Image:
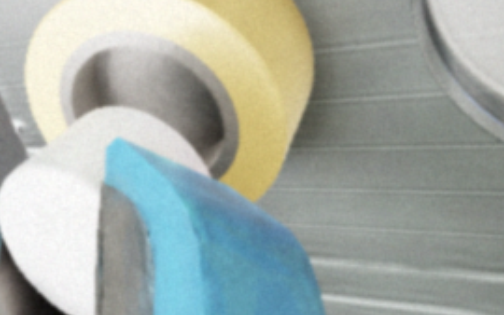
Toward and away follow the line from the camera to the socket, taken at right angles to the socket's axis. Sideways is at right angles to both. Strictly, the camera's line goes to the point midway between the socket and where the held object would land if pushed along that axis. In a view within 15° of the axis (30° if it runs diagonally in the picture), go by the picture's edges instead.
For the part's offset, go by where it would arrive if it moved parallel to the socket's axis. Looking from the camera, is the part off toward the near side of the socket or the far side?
Near side
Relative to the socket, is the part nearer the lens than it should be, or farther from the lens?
Nearer
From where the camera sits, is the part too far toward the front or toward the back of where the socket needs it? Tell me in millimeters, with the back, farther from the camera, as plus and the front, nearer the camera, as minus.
-5 mm
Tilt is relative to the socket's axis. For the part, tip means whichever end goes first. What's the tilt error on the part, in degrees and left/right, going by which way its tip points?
11° right
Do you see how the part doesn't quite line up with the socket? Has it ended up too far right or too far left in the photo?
It's ended up too far right.
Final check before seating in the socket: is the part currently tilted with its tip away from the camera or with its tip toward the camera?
It is tilted with its tip 2° away from the camera.
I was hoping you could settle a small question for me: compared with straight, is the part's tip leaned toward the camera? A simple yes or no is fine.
No
